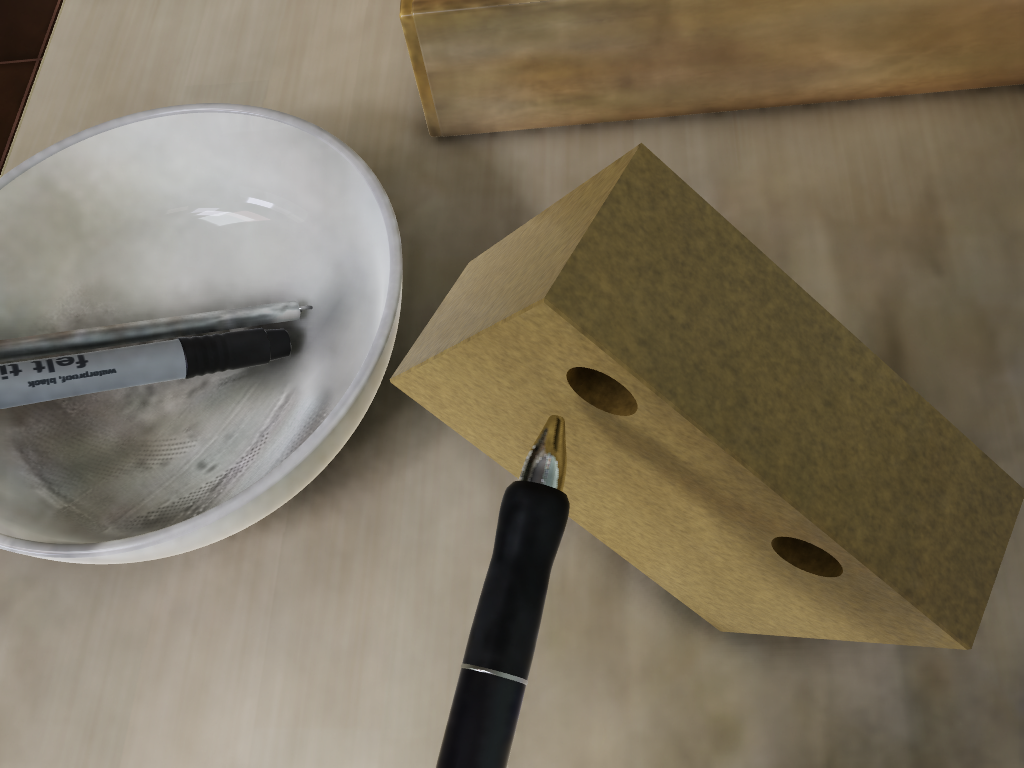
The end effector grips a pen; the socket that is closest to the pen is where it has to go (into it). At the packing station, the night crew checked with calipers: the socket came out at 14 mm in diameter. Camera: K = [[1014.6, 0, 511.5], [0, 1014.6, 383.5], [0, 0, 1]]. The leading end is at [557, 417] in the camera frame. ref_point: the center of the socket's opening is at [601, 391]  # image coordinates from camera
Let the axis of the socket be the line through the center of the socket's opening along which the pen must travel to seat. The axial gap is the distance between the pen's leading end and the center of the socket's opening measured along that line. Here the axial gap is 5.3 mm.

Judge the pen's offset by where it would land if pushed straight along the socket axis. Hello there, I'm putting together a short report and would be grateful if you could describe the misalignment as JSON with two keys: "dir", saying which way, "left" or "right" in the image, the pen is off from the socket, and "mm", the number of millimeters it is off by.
{"dir": "left", "mm": 4.6}

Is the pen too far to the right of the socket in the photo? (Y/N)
N

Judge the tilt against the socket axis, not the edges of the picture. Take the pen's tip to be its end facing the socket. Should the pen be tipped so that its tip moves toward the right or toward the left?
Its tip should move toward the right.

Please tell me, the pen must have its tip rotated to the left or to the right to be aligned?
To the right.

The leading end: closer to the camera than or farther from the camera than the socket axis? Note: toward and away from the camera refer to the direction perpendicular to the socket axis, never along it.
farther

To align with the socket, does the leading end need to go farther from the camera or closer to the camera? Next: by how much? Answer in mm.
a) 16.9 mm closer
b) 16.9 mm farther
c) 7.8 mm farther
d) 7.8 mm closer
d

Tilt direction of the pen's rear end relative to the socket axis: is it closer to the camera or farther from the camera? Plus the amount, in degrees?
5 degrees farther

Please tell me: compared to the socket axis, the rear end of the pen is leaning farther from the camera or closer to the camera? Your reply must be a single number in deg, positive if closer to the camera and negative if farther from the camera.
-5
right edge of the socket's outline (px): [636, 411]
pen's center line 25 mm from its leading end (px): [524, 550]
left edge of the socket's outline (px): [567, 372]
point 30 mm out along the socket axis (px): [520, 534]
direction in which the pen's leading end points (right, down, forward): [0.24, -0.92, 0.32]
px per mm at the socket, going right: 5.7
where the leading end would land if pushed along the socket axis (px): [570, 394]
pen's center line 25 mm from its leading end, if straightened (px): [490, 532]
